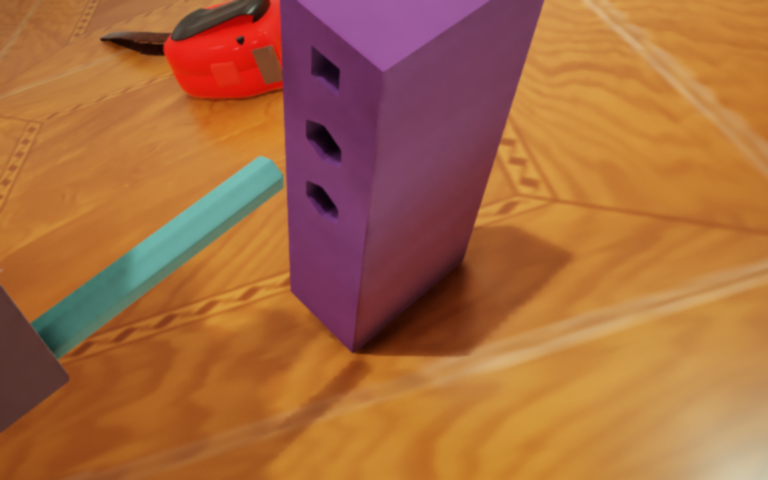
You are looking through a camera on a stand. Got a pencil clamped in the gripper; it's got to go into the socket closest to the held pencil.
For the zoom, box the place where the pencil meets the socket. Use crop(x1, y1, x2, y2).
crop(150, 40, 380, 270)
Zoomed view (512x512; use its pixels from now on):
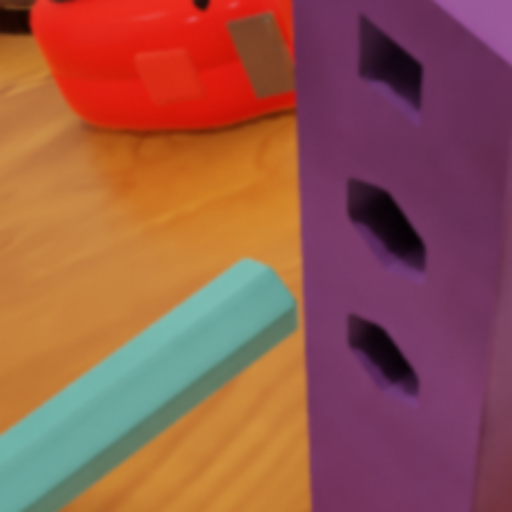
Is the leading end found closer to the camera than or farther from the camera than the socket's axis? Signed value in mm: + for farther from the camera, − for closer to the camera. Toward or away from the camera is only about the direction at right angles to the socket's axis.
-1.8
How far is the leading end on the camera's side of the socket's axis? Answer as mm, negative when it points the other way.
1.8
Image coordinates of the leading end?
(274, 291)
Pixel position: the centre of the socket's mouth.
(385, 231)
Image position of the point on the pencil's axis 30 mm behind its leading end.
(32, 471)
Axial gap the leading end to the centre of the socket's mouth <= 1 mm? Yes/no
no
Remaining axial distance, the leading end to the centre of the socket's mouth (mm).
14.7 mm
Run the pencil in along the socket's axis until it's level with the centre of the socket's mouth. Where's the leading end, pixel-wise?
(384, 215)
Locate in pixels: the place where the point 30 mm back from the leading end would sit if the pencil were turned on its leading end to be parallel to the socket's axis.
(26, 462)
